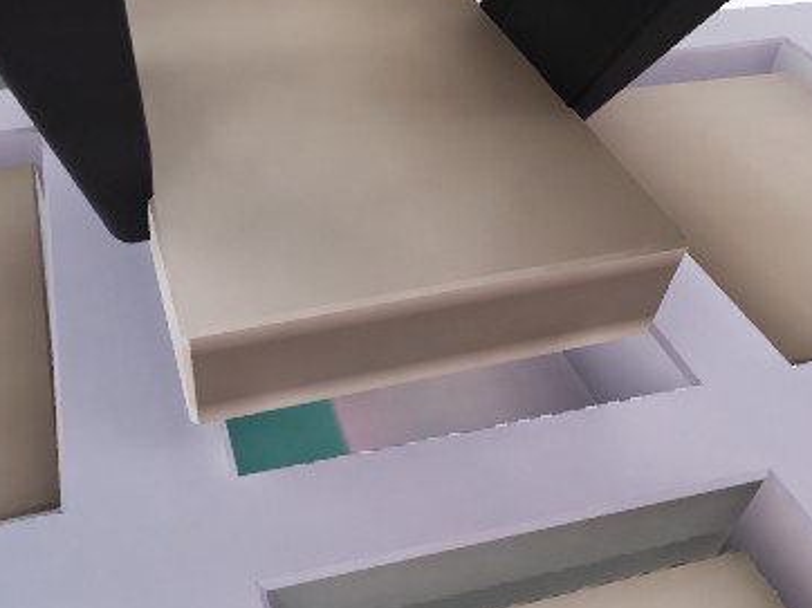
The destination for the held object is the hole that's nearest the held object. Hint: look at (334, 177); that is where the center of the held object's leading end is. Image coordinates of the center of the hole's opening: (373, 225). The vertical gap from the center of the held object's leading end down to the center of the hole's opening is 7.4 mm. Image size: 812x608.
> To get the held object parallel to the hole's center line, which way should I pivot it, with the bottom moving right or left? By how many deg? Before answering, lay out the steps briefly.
Bottom at (334, 177)
10 mm back along its center line: (340, 85)
If it were straight, that would be at (337, 81)
The difference has a component of 3.3 px right
At about 11.33 px/mm, that's 3.3 / 11.33 = 0.3 mm
Its rear end leans asin(0.3 / 10) = 2° that way, so its bottom points left
=> 2 degrees right
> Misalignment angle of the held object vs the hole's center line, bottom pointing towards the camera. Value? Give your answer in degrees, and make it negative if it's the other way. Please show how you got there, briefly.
Bottom at (334, 177)
10 mm back along its center line: (340, 85)
If it were straight, that would be at (337, 81)
The difference has a component of 3.1 px closer to the camera
At about 5.43 px/mm, that's 3.1 / 5.43 = 0.6 mm
Its rear end leans asin(0.6 / 10) = 3° that way, so its bottom points farther from the camera
=> -3
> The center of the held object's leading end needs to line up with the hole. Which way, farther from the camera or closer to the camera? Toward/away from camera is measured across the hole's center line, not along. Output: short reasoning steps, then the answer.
Bottom at (334, 177), hole at (373, 225)
Gap along the axis ≈ 7.4 mm
Pushed straight in, it lands at (332, 238)
Its miss has a component of 15.0 px closer to the camera
Scale that way ≈ 5.82 px/mm
Offset = 15.0 / 5.82 = 2.6 mm
=> farther
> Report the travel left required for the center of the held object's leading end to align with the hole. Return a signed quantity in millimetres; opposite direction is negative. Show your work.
Bottom at (334, 177), hole at (373, 225)
Gap along the axis ≈ 7.4 mm
Pushed straight in, it lands at (332, 238)
Its miss has a component of 39.9 px left
Scale that way ≈ 9.63 px/mm
Offset = 39.9 / 9.63 = 4.1 mm
=> -4.1
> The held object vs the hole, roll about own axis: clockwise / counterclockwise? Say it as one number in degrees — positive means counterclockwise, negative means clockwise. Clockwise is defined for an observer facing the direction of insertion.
1
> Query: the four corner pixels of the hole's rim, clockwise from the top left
(149, 117), (453, 78), (698, 383), (235, 477)
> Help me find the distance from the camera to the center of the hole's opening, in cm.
8.9 cm
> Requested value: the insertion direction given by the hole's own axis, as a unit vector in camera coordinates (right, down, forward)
[0.00, 0.72, 0.70]
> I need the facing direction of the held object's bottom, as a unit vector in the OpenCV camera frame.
[-0.02, 0.67, 0.74]
